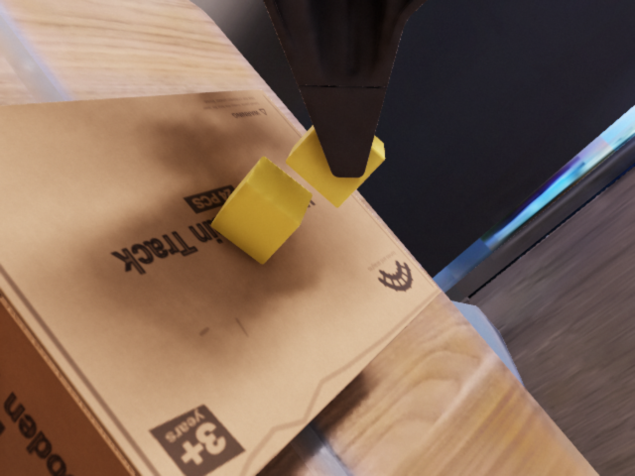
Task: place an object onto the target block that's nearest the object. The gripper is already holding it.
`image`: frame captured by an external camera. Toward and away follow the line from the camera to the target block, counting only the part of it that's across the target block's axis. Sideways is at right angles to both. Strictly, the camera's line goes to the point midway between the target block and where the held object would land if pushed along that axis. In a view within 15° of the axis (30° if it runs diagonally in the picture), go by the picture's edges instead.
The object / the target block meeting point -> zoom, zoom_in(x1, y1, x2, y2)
zoom_in(220, 100, 390, 270)
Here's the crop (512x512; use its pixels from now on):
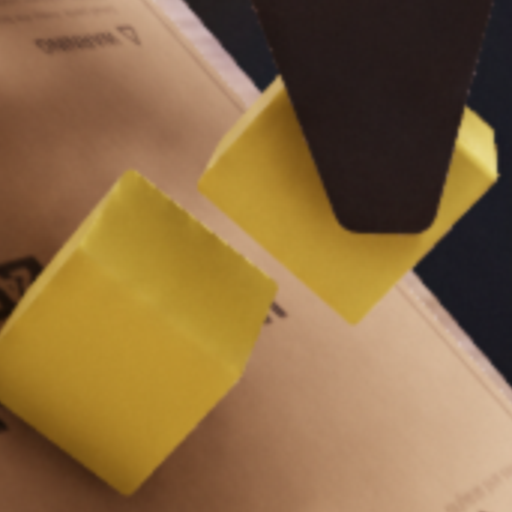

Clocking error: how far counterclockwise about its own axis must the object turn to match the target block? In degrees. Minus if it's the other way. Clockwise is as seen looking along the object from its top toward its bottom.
2

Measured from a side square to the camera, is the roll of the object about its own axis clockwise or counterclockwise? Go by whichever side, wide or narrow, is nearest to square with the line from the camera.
counterclockwise

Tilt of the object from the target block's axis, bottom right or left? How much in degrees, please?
left, 1 deg

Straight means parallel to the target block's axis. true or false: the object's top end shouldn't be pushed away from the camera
true

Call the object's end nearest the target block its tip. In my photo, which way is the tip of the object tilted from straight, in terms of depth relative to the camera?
Toward the camera

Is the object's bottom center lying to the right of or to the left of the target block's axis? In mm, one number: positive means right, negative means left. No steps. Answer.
6

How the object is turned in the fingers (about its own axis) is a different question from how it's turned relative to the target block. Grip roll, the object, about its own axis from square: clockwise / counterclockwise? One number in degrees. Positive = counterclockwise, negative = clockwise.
-2

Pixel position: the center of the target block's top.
x=185, y=266

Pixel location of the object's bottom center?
x=282, y=233

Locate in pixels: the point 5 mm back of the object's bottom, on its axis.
x=309, y=204

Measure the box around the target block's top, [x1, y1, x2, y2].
[76, 162, 283, 377]

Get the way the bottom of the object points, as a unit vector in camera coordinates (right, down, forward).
[-0.66, 0.69, 0.30]

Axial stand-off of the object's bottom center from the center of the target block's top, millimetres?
12 mm

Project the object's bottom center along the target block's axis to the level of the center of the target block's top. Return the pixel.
x=226, y=295

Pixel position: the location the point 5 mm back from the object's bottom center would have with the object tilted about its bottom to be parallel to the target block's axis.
x=307, y=206

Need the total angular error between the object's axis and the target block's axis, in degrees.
12 deg
